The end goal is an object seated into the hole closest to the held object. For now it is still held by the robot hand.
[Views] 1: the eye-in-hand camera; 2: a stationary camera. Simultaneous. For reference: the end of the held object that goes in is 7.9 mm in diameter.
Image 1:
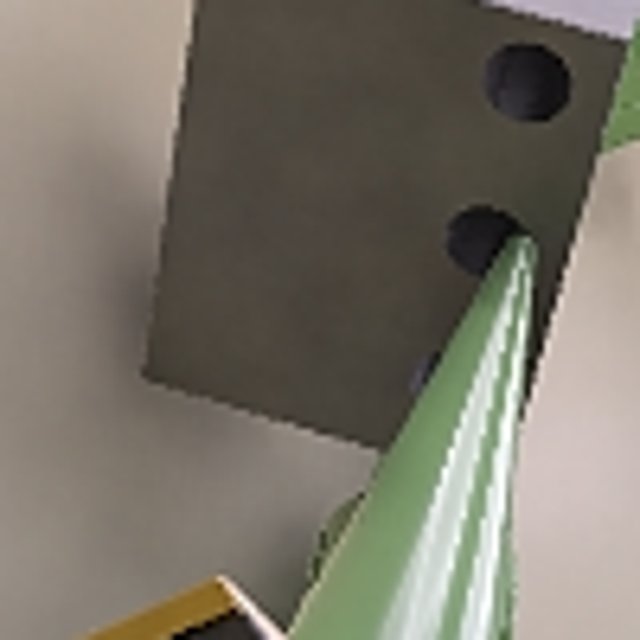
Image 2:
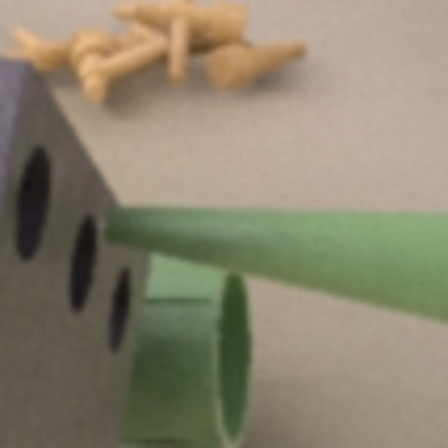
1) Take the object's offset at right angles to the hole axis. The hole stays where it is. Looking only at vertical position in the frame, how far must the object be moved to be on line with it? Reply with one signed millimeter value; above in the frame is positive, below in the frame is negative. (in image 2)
-4.4 mm
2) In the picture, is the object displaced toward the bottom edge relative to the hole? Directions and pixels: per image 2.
No
